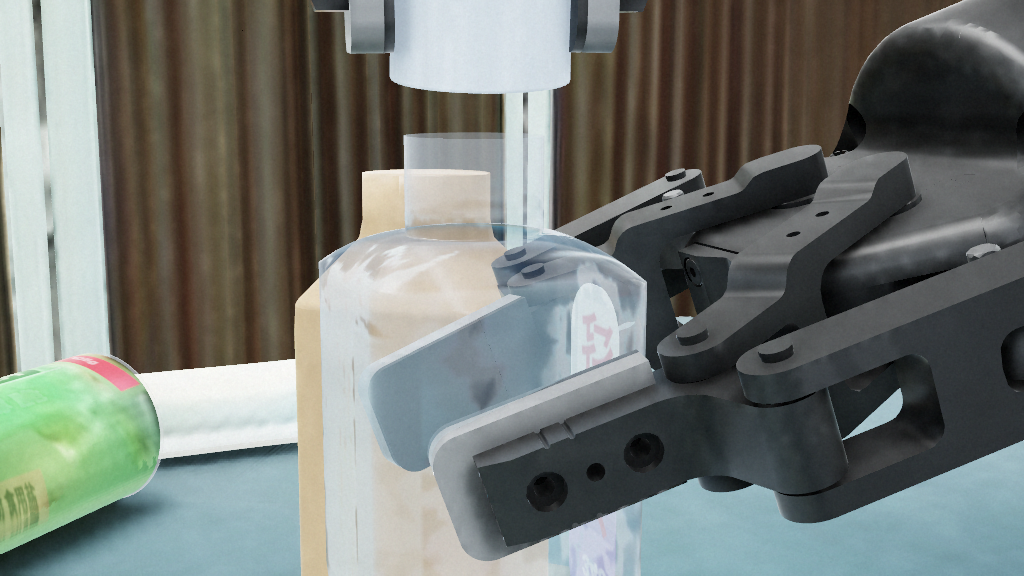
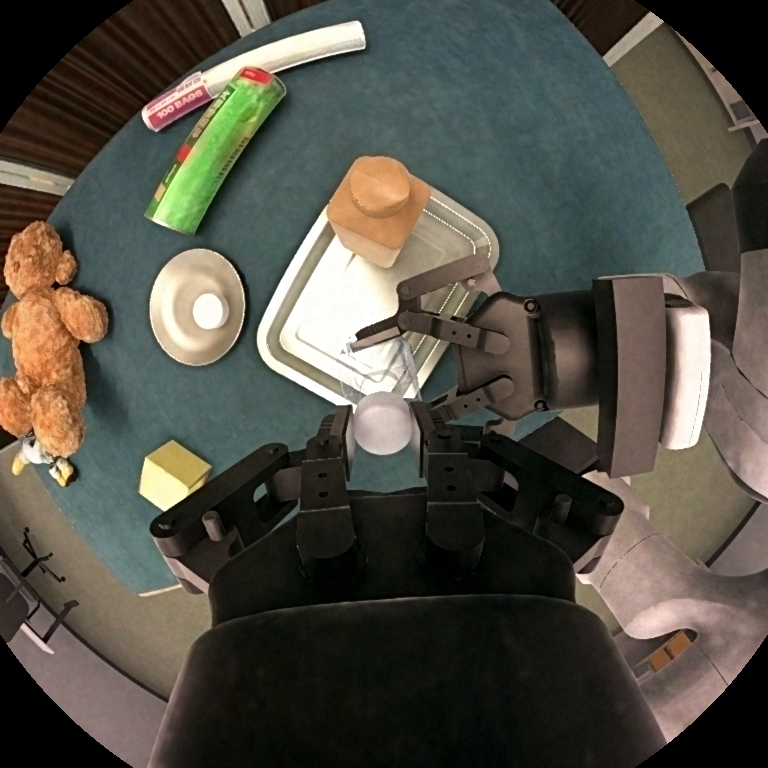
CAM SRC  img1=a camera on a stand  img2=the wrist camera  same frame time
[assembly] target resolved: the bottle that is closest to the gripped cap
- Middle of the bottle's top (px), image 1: x=473, y=230
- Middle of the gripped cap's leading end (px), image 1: x=480, y=79
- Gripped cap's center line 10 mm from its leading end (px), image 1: x=480, y=17
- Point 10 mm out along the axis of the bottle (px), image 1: x=473, y=173
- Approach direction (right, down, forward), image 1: [0.00, 0.99, 0.17]
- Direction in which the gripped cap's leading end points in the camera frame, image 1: [-0.02, 0.95, 0.31]
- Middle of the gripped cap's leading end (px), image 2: x=382, y=416
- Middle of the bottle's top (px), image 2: x=380, y=387
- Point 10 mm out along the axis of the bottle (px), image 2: x=380, y=392
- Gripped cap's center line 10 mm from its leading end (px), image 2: x=383, y=425
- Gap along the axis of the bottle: 26 mm
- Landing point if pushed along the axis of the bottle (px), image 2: x=380, y=400
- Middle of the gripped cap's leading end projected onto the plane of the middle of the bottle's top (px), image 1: x=480, y=236
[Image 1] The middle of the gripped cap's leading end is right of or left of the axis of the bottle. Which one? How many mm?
1 mm right
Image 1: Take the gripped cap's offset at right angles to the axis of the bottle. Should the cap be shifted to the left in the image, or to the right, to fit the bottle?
It should be shifted to the left.
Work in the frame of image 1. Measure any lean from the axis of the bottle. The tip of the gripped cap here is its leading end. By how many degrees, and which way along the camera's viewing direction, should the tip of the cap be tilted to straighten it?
8.5° toward the camera
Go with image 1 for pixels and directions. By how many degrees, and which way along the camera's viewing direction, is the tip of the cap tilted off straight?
8.5° away from the camera
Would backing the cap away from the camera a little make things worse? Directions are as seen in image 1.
No
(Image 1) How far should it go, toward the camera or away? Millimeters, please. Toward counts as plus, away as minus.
-8 mm
